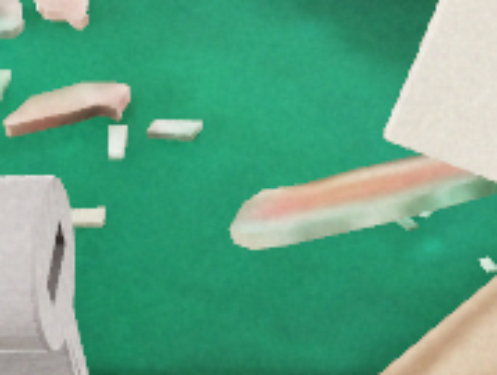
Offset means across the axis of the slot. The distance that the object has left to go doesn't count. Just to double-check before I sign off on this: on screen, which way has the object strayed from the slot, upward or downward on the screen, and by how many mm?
Upward, 3.4 mm
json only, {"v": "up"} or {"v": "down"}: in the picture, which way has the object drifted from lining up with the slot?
{"v": "up"}
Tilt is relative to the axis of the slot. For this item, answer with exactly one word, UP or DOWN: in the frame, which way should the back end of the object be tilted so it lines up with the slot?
DOWN
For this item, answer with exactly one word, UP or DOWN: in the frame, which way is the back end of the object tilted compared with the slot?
UP
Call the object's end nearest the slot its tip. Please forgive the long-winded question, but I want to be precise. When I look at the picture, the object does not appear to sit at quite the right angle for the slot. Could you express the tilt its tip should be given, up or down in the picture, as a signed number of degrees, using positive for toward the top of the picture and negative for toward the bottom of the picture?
+12.8°
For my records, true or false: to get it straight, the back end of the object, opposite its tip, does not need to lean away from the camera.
False
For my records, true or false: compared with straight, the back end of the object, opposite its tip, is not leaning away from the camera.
True
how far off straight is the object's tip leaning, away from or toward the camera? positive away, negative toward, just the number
+7.6°
